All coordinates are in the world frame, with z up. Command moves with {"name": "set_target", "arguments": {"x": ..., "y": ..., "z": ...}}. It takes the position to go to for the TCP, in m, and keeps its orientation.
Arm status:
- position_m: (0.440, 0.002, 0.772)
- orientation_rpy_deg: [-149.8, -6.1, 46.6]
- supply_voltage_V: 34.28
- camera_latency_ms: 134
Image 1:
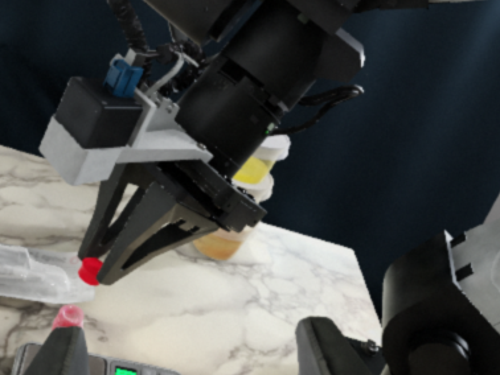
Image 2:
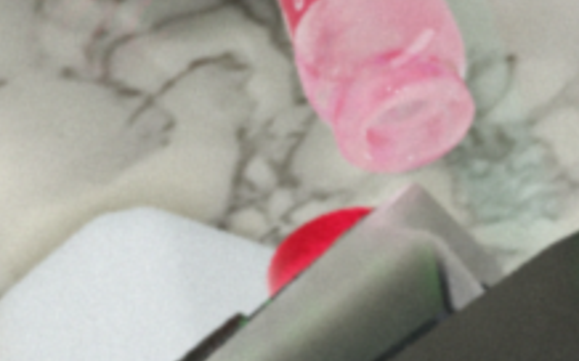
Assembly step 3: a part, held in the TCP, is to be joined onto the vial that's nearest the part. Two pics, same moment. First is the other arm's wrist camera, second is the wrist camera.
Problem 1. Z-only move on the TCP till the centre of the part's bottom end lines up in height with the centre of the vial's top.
{"name": "set_target", "arguments": {"x": 0.440, "y": 0.002, "z": 0.753}}
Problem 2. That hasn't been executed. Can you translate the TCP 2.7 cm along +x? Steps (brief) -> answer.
Now at (0.440, 0.002, 0.772)
Move by (0.027, 0.000, 0.000)
x: 0.440 + 0.027 = 0.467
y: 0.002 + 0.000 = 0.002
z: 0.772 + 0.000 = 0.772
So: {"name": "set_target", "arguments": {"x": 0.467, "y": 0.002, "z": 0.772}}
